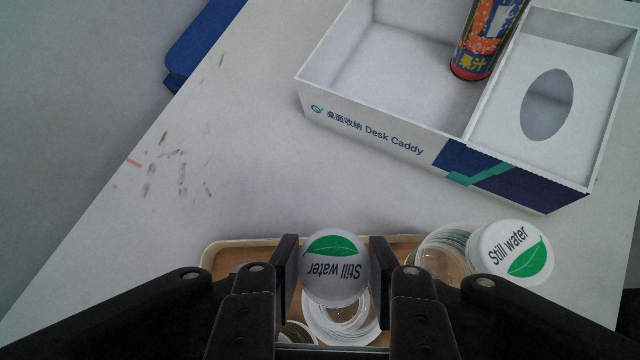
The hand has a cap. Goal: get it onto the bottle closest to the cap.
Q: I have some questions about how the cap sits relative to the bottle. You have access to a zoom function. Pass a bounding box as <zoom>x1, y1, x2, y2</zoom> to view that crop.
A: <zoom>260, 160, 460, 360</zoom>
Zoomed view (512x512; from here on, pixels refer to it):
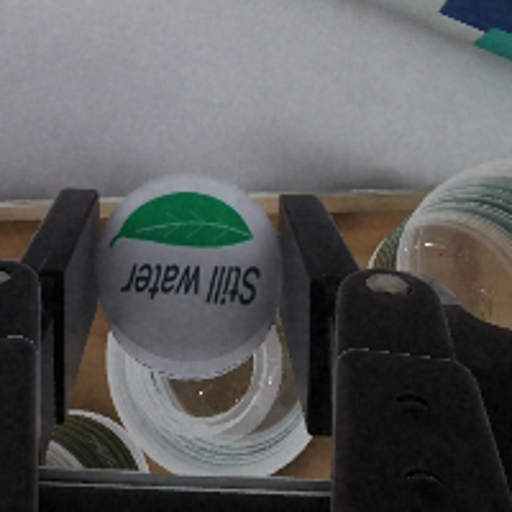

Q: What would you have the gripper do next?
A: Tilt the cap's back end 5° left and 9° toward the bottom of the picture, pivoting on its leading end. Shift the cap 13 mm toward the bottom of the picture. Then push it straight on.
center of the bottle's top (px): (193, 358)
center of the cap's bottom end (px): (189, 283)
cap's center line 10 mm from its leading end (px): (188, 269)
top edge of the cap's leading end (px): (187, 198)
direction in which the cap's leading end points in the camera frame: [0.05, 0.52, 0.85]

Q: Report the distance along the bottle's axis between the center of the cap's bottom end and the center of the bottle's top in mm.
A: Unclear when looking along the axis: probably 0 to 13 mm. A side view would help.
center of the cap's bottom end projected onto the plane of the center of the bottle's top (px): (191, 285)
